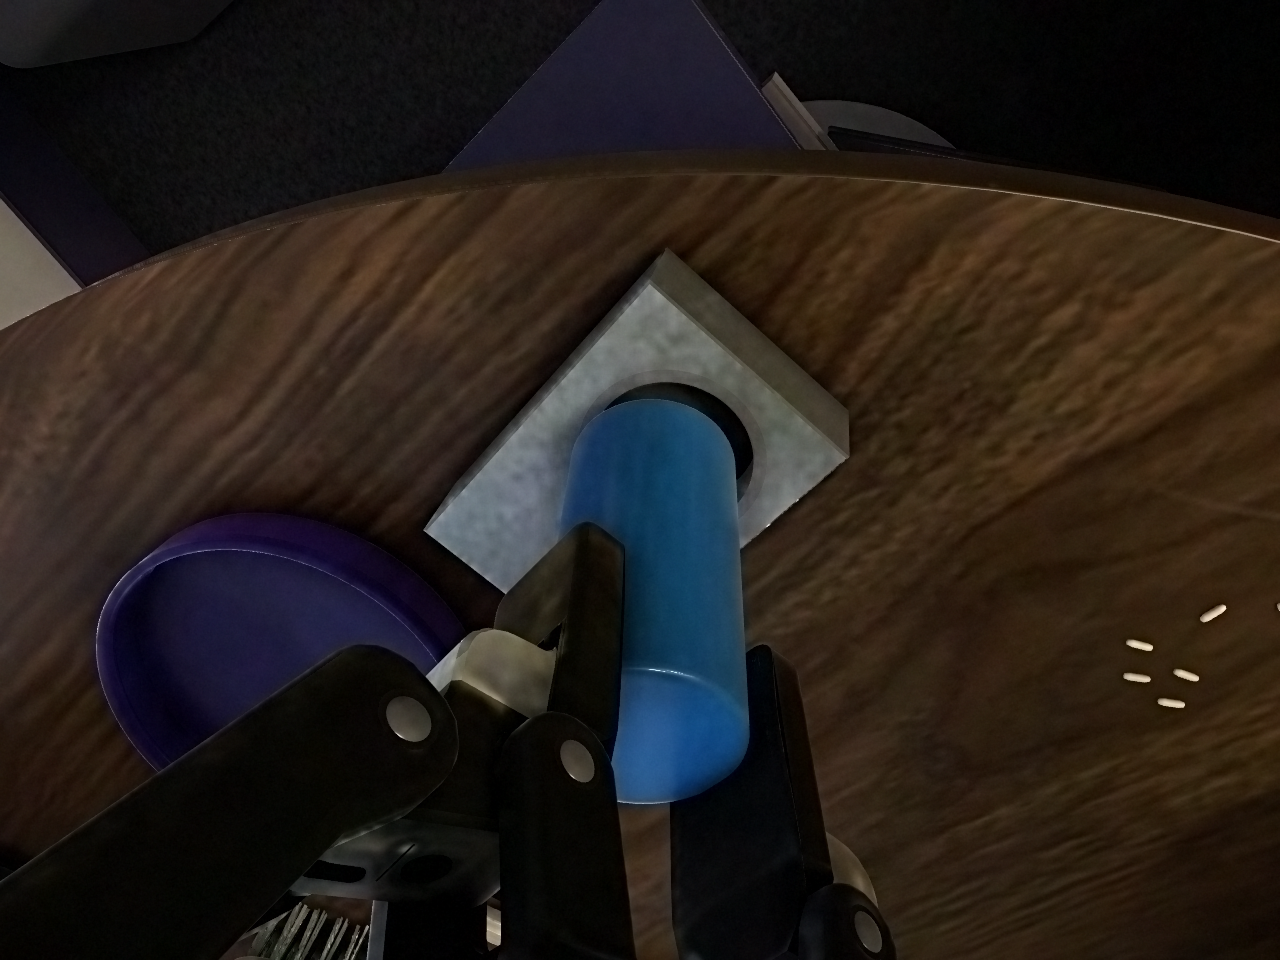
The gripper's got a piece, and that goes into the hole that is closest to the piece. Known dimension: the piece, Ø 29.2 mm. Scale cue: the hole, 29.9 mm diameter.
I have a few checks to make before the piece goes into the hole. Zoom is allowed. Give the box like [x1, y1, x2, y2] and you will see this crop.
[260, 230, 870, 840]
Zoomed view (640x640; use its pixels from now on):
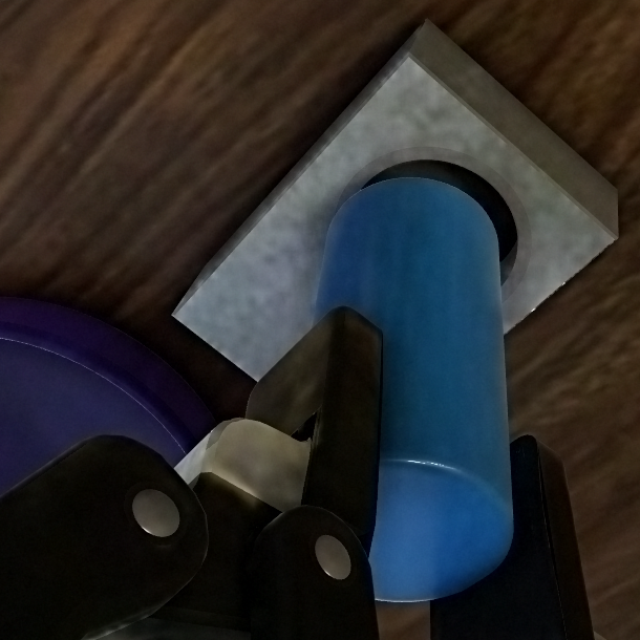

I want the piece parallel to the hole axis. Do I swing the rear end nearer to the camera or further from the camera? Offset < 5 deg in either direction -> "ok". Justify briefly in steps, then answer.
Leading end at (412, 246)
50 mm back along its center line: (399, 474)
If it were straight, that would be at (350, 427)
The difference has a component of 34.5 px further from the camera
At about 5.92 px/mm, that's 34.5 / 5.92 = 5.8 mm
Its rear end leans asin(5.8 / 50) = 7° that way, so its leading end points nearer to the camera
=> Nearer

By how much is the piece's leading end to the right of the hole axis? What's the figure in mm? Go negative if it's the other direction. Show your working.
Leading end at (412, 246), hole at (431, 239)
Gap along the axis ≈ 3.9 mm
Pushed straight in, it lands at (415, 236)
Its miss has a component of 15.4 px to the left
Scale that way ≈ 5.78 px/mm
Offset = 15.4 / 5.78 = 2.7 mm
=> -2.7

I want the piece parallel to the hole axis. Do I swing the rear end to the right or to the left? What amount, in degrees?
9 deg left

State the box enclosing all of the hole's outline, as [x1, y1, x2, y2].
[346, 159, 517, 313]

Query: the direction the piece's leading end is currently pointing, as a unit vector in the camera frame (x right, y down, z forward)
[0.04, -0.61, 0.79]

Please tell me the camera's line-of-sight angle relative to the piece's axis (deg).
37

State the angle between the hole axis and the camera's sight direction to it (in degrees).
29
